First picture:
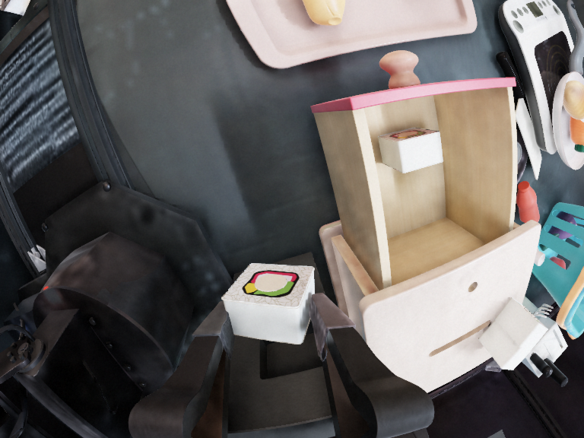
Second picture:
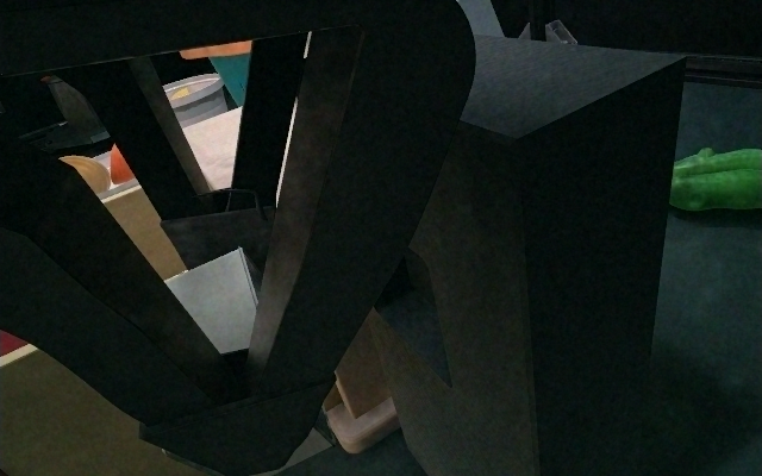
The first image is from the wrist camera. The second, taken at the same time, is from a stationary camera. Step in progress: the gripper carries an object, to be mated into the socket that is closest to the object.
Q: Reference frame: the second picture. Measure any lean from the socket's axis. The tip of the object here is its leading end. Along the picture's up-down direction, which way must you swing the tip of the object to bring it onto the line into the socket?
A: Upward
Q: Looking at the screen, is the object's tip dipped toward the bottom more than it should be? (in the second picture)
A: Yes
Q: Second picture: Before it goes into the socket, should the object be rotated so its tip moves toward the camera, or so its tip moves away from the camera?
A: It should be rotated so its tip moves away from the camera.
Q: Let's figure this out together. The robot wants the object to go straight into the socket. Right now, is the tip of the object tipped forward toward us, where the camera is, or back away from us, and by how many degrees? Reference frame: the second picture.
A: Forward toward us, 12 degrees.
